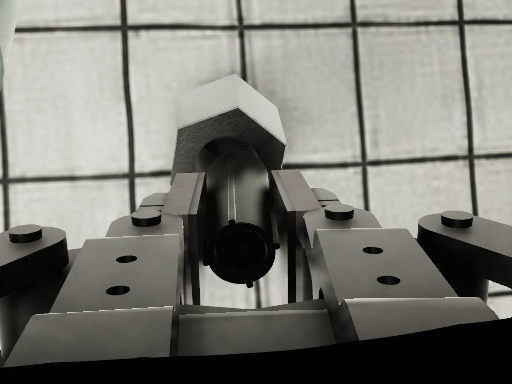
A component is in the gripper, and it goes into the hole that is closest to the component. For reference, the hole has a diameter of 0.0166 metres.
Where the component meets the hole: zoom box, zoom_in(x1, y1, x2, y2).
zoom_in(150, 100, 360, 310)
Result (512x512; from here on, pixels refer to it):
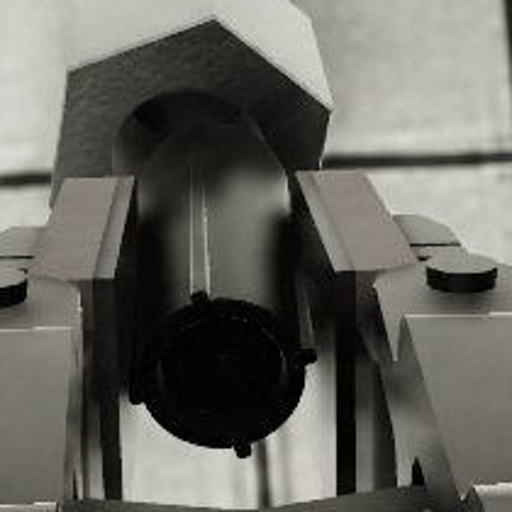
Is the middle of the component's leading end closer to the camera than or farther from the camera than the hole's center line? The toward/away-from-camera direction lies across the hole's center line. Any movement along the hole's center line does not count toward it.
Farther
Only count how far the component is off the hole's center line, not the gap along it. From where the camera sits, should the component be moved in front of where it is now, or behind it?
in front
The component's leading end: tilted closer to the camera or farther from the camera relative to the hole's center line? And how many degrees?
5 degrees farther
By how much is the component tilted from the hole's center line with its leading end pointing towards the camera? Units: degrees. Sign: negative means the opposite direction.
-5
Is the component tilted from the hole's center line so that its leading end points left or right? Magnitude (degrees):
0 degrees
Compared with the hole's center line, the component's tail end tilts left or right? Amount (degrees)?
0 degrees
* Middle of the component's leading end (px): [213, 193]
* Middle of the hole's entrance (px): [189, 160]
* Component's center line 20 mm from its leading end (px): [216, 269]
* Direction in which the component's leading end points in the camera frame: [-0.05, -0.37, 0.93]
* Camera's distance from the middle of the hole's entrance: 16.0 cm
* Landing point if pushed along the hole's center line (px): [212, 179]
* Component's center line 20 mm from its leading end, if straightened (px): [219, 284]
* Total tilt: 5 degrees
